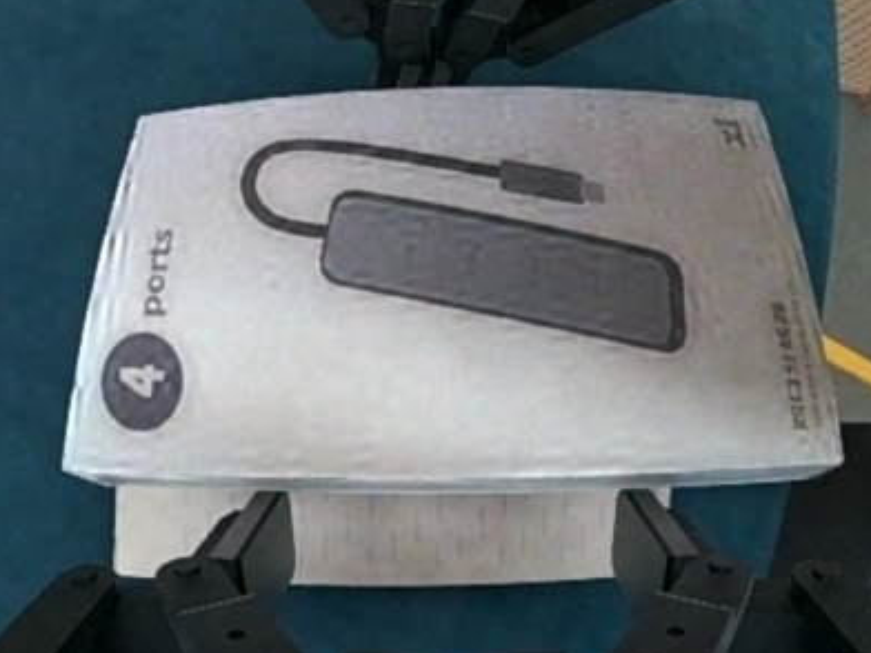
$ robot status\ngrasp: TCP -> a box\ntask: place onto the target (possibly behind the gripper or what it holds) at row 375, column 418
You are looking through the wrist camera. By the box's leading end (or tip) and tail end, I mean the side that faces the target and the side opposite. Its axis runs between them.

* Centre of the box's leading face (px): (457, 289)
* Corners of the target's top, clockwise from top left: (144, 154), (673, 212), (667, 572), (114, 576)
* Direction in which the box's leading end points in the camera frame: [0.02, 0.32, 0.95]
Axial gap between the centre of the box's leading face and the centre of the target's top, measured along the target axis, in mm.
Can't tell exactly when looking along the axis: roughly 35 to 59 mm. A side view would help.
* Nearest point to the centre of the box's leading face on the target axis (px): (458, 362)
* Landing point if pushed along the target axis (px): (418, 319)
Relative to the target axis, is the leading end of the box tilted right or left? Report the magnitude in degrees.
Right, 15°
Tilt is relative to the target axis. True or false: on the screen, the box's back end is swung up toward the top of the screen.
True
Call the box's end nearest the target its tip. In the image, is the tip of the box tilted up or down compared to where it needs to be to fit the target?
down
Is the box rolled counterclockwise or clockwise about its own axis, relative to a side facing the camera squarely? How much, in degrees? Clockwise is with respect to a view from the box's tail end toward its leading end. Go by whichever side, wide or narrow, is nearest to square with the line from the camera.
Clockwise, 1°
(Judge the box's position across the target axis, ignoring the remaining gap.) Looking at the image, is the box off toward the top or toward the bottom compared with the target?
It's off toward the top of the image.
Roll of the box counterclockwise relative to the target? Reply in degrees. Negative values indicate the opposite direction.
1
